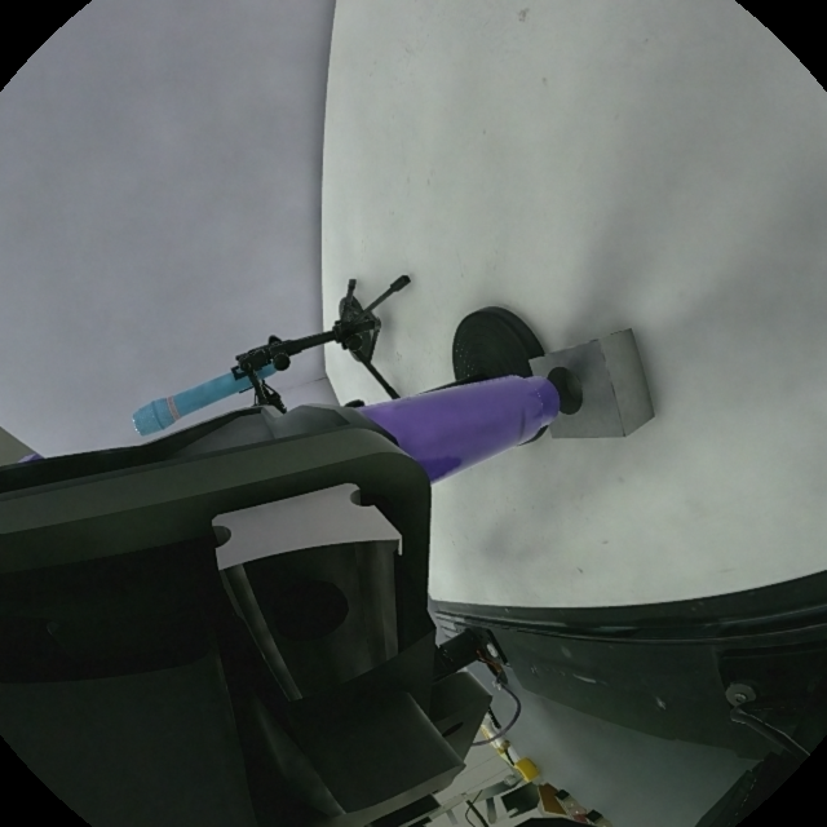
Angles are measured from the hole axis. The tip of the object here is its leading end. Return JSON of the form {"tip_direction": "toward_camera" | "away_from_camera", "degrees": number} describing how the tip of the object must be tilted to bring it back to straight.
{"tip_direction": "toward_camera", "degrees": 16}
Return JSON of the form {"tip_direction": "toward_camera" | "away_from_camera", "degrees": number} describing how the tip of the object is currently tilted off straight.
{"tip_direction": "away_from_camera", "degrees": 16}
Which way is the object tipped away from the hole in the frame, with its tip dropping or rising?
dropping
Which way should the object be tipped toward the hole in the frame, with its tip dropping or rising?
rising
